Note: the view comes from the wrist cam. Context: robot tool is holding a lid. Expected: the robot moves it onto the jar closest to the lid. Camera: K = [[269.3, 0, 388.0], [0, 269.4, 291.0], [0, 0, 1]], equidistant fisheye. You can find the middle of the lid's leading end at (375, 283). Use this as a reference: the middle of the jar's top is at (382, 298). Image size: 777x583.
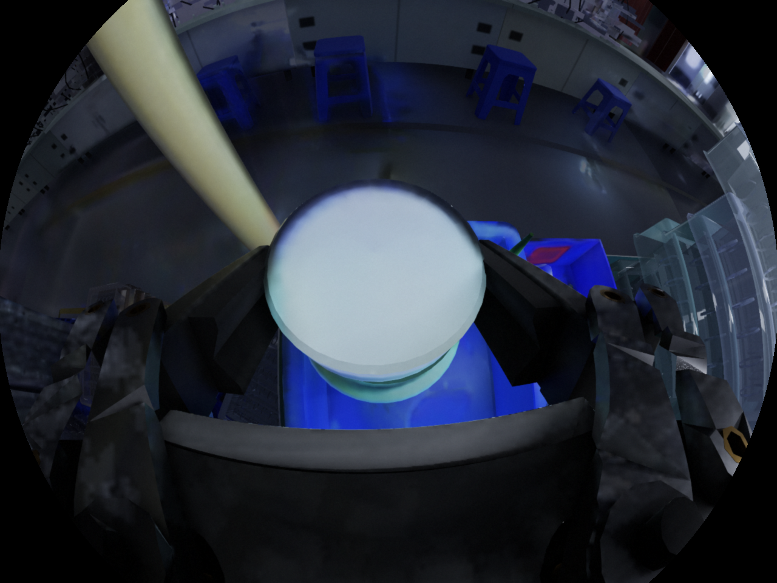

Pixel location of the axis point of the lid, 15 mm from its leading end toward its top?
(374, 261)
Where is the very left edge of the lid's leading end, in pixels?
(283, 283)
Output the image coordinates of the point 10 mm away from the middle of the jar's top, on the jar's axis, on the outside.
(383, 290)
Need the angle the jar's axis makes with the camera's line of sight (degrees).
16.6°
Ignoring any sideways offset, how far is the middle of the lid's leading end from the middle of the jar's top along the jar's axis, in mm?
5.6 mm
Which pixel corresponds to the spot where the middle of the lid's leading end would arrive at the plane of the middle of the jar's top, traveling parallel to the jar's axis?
(375, 289)
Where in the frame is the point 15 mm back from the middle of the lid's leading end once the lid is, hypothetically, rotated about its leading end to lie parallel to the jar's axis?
(374, 266)
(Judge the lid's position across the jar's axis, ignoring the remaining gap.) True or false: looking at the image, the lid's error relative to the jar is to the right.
False
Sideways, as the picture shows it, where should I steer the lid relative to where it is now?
Further right
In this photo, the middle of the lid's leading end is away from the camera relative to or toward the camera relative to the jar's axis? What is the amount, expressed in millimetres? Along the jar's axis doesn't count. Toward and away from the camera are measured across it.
away, 3.7 mm
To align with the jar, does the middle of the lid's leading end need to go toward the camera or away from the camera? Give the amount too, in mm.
toward, 3.7 mm
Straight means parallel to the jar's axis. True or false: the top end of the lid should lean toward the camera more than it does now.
True
